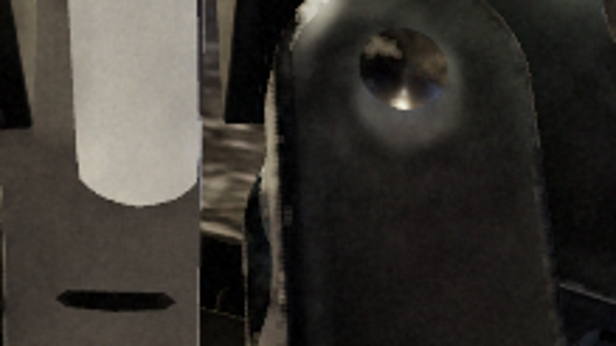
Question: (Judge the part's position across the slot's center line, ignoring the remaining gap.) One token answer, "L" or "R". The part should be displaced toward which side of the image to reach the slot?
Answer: L
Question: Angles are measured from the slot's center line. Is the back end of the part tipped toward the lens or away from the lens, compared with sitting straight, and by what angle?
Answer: Away from the lens, 8°
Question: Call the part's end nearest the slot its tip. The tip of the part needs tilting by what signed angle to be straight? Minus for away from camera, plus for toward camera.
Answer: -8°
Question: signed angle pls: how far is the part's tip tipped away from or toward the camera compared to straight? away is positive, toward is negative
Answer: -8°
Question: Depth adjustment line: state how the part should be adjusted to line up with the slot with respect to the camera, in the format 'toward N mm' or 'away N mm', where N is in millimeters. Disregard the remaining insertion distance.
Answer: toward 2.7 mm
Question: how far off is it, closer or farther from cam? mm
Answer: farther, 2.7 mm
